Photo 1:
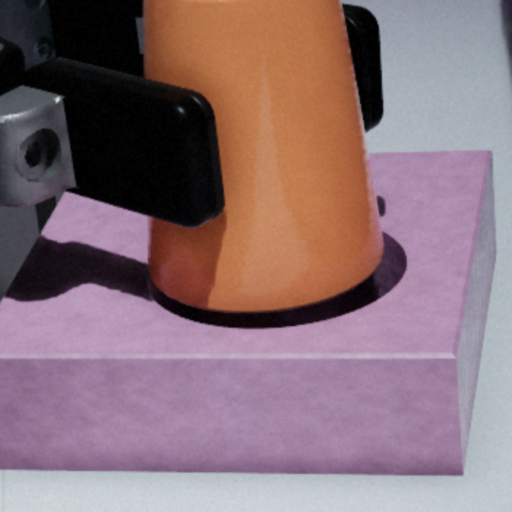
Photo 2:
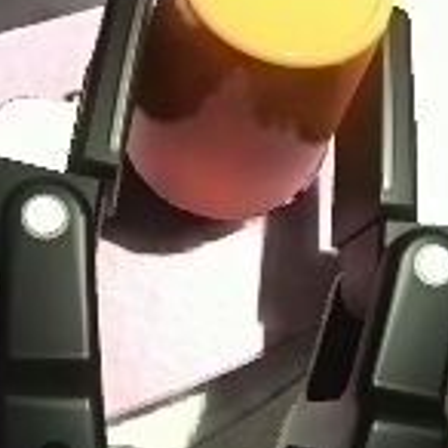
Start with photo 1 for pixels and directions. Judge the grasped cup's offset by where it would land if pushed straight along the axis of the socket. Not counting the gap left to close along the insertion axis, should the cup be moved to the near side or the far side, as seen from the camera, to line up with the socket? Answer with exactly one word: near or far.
near

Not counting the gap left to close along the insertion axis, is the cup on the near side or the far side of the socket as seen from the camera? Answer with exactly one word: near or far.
far

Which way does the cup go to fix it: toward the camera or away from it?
Toward the camera, 1.8 mm.

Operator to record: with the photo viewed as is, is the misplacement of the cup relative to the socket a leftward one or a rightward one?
Leftward

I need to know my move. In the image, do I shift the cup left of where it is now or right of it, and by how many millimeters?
Right of it, 1.6 mm

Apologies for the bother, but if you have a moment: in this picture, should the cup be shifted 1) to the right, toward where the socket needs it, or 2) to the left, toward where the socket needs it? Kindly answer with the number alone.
1
